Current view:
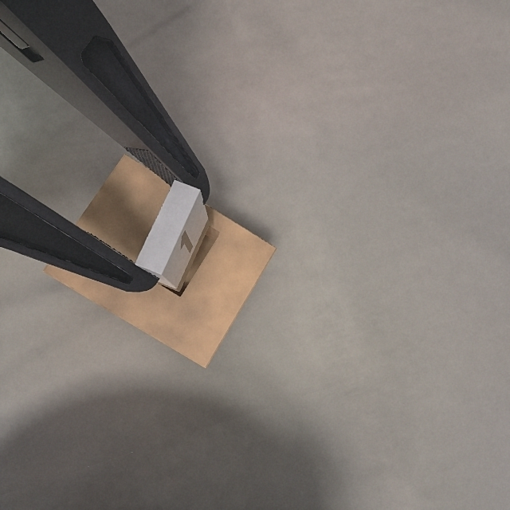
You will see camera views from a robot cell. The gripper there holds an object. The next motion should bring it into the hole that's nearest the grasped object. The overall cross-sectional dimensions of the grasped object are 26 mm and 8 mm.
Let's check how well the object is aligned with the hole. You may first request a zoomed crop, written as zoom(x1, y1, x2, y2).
zoom(110, 170, 250, 310)
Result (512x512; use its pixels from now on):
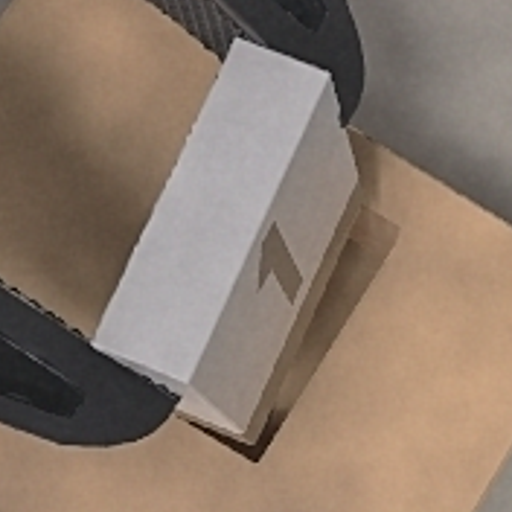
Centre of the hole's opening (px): (290,320)
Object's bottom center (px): (275,307)
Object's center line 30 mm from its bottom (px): (223,223)
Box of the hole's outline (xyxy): [172, 179, 404, 465]
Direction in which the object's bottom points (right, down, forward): [-0.02, 0.22, 0.98]

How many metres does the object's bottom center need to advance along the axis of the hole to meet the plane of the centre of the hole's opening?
Unclear from nearly end-on: probably 0.0000 to 0.0090 m. A look from the side would settle it.
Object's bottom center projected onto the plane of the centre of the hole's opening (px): (275,315)

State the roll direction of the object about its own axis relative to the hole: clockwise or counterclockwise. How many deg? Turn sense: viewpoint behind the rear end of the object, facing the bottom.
Counterclockwise, 8°

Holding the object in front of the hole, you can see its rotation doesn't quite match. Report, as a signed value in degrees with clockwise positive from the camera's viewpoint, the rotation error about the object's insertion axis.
-8 degrees

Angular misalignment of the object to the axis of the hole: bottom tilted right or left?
Right

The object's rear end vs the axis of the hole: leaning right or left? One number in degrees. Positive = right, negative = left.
-8

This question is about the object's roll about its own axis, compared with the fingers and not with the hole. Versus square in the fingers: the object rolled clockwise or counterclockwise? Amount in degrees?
Counterclockwise, 8°

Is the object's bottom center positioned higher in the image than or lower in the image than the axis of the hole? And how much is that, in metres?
Higher, 0.0004 m

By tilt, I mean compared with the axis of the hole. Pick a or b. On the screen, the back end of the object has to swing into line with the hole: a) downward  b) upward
a

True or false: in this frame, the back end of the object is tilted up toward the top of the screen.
True

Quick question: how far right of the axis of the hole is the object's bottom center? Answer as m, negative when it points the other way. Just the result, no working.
-0.0015

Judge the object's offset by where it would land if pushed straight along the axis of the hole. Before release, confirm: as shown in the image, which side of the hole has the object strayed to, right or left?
Left
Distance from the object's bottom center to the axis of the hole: 0.0016 m
